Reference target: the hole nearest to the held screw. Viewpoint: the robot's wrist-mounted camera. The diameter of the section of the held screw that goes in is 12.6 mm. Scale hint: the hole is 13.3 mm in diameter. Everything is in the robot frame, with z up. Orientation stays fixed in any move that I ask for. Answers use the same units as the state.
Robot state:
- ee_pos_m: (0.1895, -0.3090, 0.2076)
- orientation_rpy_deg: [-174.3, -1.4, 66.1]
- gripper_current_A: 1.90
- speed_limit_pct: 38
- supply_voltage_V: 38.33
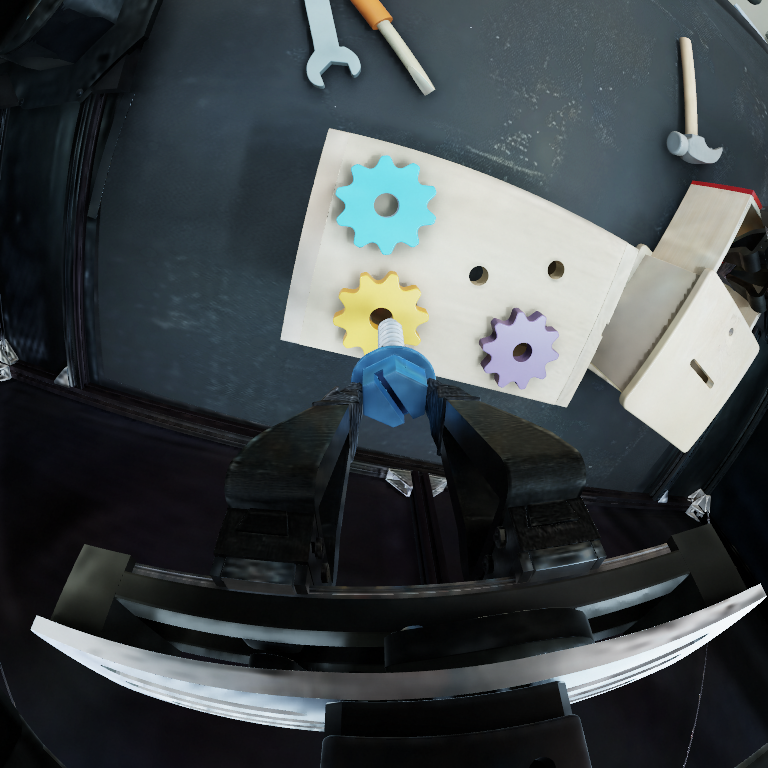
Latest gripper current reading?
1.90 A
